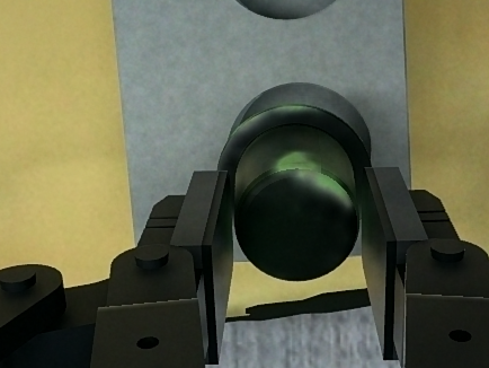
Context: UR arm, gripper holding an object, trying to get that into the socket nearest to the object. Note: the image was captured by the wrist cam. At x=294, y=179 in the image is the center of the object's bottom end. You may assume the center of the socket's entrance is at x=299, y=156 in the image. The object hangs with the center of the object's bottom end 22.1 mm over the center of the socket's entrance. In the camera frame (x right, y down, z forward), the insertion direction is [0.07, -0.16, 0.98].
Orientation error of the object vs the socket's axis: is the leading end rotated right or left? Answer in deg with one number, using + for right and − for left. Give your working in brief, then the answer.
Leading end at x=294, y=179
20 mm back along its center line: x=296, y=211
If it were straight, that would be at x=288, y=194
The difference has a component of 8.2 px right
At about 5.09 px/mm, that's 8.2 / 5.09 = 1.6 mm
Its rear end leans asin(1.6 / 20) = 5° that way, so its leading end points left
So: -5

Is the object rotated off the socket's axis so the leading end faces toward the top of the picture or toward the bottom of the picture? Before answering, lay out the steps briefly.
Leading end at x=294, y=179
20 mm back along its center line: x=296, y=211
If it were straight, that would be at x=288, y=194
The difference has a component of 16.7 px toward the bottom of the picture
At about 5.03 px/mm, that's 16.7 / 5.03 = 3.3 mm
Its rear end leans asin(3.3 / 20) = 9° that way, so its leading end points toward the top of the picture
So: up

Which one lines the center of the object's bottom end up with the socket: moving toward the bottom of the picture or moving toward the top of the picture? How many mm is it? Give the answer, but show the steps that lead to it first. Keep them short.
Leading end at x=294, y=179, socket at x=299, y=156
Gap along the axis ≈ 22.1 mm
Pushed straight in, it lands at x=300, y=166
Its miss has a component of 9.6 px toward the bottom of the picture
Scale that way ≈ 4.02 px/mm
Offset = 9.6 / 4.02 = 2.4 mm
So: 2.4 mm up

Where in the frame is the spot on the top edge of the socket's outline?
x=299, y=82

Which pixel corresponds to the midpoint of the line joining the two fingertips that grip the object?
x=297, y=226

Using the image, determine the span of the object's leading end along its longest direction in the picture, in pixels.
156

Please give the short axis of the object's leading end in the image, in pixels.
147

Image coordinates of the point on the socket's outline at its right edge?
x=373, y=157

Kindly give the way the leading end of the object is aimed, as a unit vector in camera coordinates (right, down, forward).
[-0.01, -0.32, 0.95]
